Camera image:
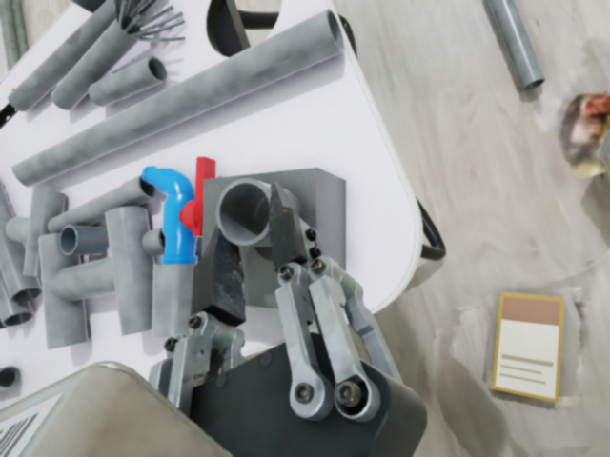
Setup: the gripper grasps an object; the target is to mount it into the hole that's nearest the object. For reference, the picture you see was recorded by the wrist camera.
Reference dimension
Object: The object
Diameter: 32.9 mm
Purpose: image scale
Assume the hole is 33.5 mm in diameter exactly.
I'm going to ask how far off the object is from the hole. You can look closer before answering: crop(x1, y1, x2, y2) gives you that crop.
crop(200, 140, 340, 280)
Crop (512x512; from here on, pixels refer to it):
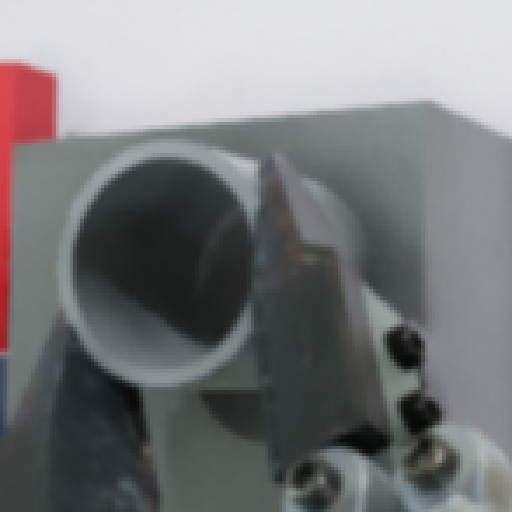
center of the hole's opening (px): (275, 338)
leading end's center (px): (276, 282)
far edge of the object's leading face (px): (184, 272)
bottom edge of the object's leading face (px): (263, 388)
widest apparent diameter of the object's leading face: 214 px
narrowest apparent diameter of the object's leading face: 189 px
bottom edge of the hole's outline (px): (263, 445)
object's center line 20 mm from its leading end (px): (210, 271)
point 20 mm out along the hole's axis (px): (201, 332)
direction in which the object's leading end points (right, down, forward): [0.39, 0.05, 0.92]
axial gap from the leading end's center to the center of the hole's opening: 3.2 mm
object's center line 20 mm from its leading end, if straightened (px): (200, 270)
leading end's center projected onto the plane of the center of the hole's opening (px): (286, 283)
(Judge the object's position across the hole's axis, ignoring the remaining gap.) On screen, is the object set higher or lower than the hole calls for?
higher
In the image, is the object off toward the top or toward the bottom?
Top
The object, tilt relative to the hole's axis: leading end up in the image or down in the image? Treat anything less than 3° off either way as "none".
none
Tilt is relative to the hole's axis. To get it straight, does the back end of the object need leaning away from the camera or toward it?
Away from the camera
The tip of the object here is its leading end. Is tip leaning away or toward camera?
away
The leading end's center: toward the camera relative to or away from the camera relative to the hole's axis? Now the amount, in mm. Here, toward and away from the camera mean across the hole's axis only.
0.9 mm toward
